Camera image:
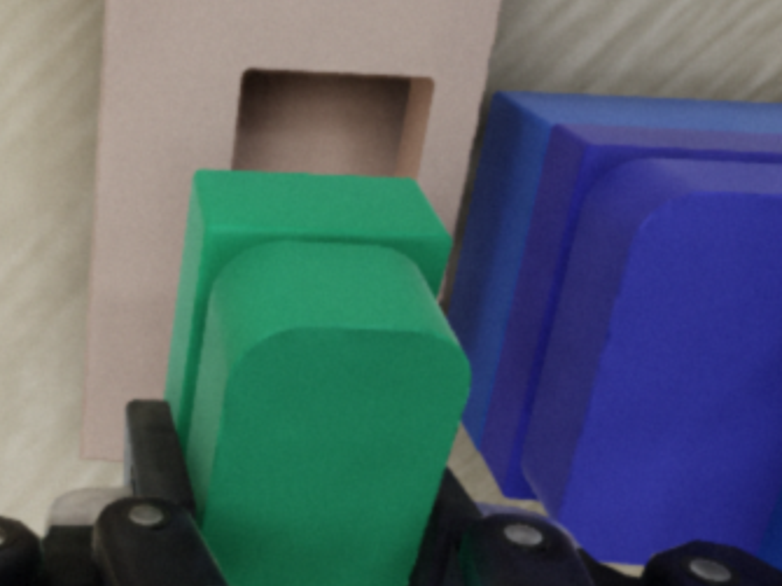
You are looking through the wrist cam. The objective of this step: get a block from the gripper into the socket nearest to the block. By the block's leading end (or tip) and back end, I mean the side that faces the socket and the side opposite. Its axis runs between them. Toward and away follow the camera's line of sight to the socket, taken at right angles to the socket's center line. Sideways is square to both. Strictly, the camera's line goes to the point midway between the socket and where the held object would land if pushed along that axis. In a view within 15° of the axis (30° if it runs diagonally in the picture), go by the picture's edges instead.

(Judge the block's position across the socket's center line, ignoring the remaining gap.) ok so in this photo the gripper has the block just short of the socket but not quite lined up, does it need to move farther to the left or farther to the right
farther to the right

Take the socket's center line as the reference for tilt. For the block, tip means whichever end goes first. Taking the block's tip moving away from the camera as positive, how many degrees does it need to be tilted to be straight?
11°

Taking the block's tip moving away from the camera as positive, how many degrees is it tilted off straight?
-11°

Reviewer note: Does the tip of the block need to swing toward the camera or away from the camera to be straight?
The tip needs to swing 11° away from the camera.

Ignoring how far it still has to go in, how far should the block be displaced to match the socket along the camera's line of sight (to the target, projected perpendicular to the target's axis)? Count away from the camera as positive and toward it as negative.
-2 mm

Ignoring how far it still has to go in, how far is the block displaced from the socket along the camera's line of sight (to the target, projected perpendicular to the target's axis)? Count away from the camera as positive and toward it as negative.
+2 mm

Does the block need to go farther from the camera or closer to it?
Closer to the camera, by 2 mm.
